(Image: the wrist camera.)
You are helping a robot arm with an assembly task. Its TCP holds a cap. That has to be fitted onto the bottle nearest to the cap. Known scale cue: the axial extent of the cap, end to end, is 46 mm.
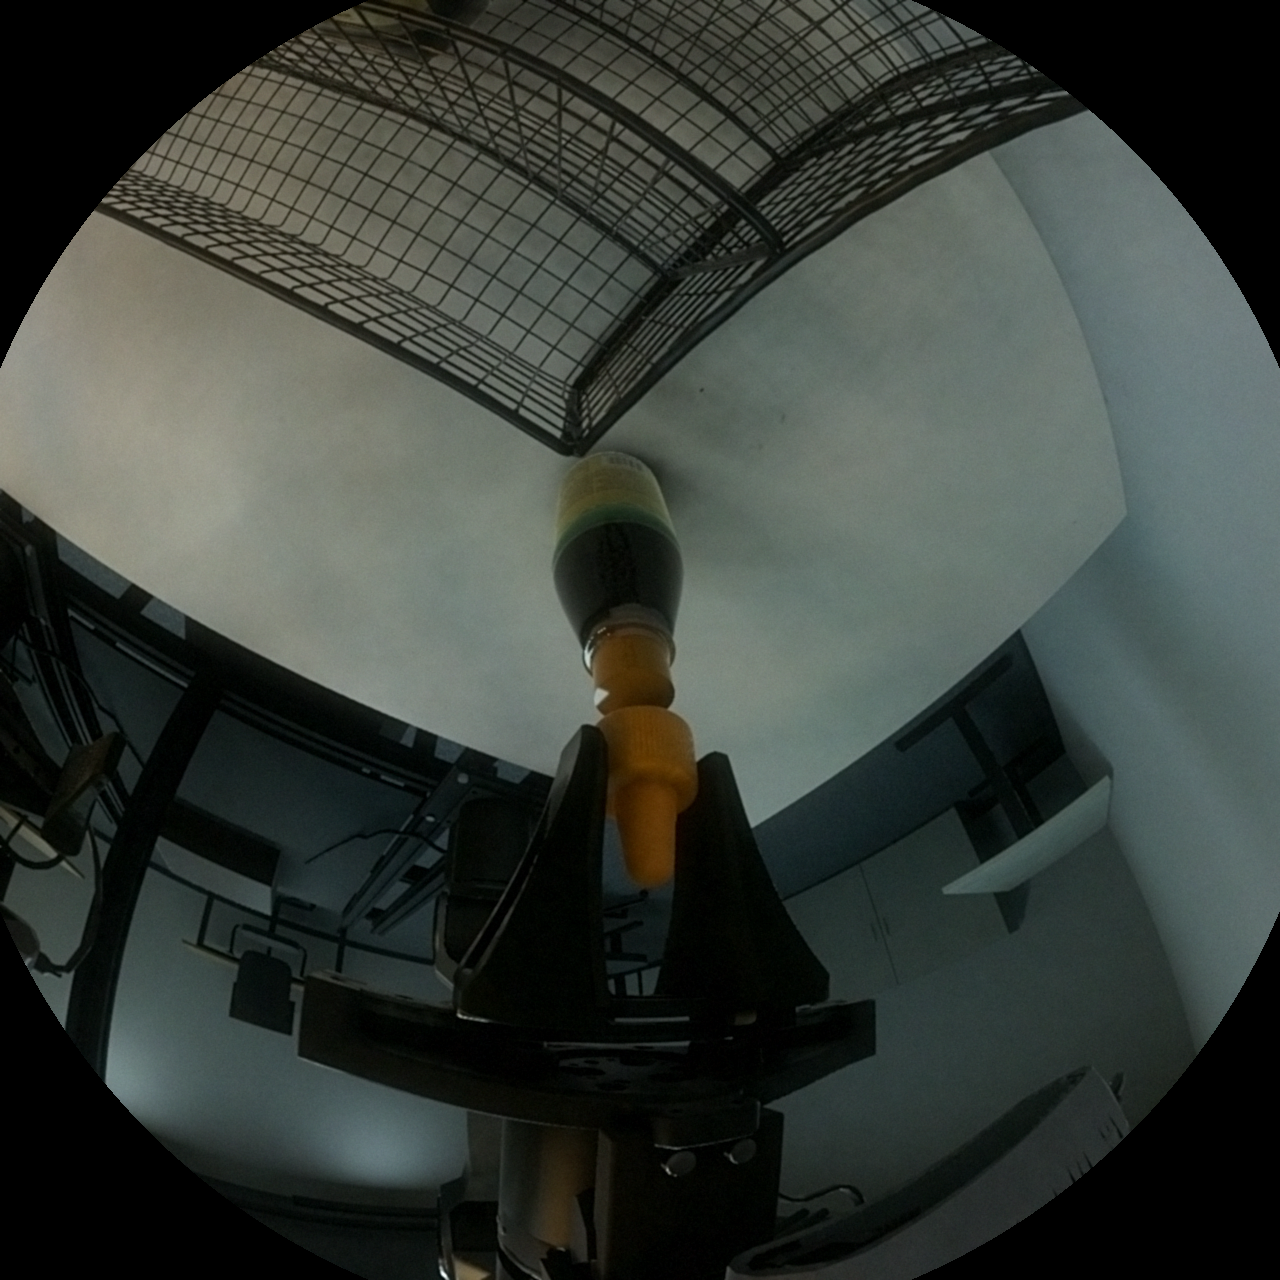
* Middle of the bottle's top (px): (634, 697)
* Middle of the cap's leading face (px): (640, 741)
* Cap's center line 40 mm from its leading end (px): (649, 862)
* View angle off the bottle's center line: 49°
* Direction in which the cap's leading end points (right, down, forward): [-0.06, -0.61, 0.79]
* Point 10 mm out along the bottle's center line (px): (638, 722)
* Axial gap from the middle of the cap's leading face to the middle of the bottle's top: 13.6 mm
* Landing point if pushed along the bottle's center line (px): (635, 707)
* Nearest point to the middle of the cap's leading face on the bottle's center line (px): (639, 732)
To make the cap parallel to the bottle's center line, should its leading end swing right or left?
Left
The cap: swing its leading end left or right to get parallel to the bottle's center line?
Left
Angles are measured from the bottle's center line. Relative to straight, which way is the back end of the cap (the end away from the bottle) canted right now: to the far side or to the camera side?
Camera side
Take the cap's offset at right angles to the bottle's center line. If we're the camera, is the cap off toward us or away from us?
away from us
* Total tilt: 5°
